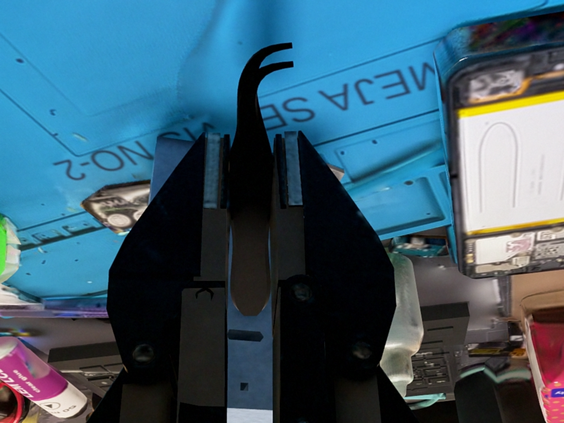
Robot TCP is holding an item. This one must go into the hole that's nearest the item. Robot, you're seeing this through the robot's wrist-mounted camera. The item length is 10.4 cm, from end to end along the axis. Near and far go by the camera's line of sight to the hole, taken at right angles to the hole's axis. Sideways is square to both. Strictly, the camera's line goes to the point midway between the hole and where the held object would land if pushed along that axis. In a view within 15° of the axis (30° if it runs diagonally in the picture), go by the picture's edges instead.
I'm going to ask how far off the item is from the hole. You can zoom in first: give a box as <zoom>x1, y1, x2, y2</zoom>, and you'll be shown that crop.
<zoom>180, 230, 360, 410</zoom>
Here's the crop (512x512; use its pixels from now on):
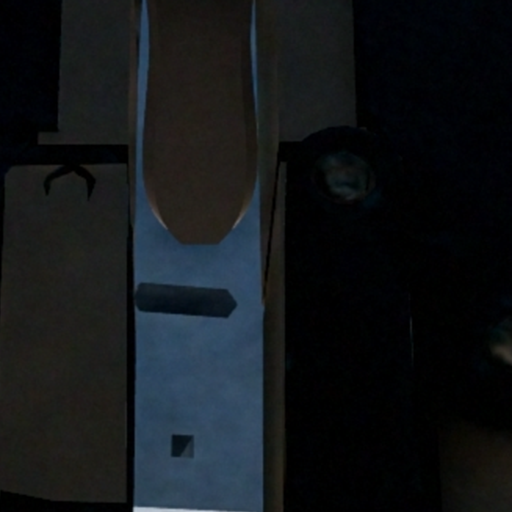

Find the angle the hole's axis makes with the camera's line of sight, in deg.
25 degrees

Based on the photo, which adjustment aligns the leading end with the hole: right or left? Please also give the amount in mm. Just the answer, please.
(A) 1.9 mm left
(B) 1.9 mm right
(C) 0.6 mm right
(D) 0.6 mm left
B

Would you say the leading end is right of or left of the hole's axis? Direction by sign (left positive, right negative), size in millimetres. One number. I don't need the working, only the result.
1.9

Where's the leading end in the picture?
(199, 235)

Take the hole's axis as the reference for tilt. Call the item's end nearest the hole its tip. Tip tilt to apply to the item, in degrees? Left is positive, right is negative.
+12°

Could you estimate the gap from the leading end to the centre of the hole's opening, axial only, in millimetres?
24.0 mm

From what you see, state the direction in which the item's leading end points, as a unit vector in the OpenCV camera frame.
[-0.04, 0.60, 0.80]

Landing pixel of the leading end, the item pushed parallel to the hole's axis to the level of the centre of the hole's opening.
(158, 315)

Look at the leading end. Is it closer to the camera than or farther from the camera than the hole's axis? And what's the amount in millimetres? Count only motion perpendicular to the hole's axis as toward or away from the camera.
Closer, 3.4 mm

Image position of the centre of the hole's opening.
(183, 300)
